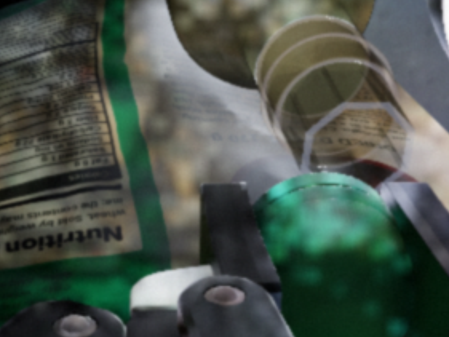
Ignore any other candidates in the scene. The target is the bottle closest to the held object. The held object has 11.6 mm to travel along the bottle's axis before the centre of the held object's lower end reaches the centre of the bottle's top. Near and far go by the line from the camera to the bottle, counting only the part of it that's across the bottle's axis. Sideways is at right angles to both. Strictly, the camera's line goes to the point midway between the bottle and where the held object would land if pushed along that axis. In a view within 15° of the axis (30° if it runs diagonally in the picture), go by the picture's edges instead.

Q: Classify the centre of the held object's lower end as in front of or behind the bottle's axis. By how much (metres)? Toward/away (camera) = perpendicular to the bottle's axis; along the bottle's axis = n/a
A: 0.0031 m behind
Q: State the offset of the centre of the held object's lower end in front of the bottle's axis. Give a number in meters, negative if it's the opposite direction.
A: -0.0031
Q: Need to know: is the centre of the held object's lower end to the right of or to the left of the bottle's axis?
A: Left
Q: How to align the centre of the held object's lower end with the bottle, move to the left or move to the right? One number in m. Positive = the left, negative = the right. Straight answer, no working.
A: -0.0123
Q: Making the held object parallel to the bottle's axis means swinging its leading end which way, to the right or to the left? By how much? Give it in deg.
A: 4° left
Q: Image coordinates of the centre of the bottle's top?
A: (357,151)
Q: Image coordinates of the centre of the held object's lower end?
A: (316,235)
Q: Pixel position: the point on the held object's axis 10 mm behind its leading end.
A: (327,275)
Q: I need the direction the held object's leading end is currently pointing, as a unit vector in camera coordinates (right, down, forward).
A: [-0.05, -0.43, 0.90]
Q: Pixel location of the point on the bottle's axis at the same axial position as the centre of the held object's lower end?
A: (379,190)
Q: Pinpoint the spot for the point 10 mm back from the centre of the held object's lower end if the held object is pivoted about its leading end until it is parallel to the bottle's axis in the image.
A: (332,275)
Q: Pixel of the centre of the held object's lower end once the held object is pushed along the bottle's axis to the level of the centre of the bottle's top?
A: (298,194)
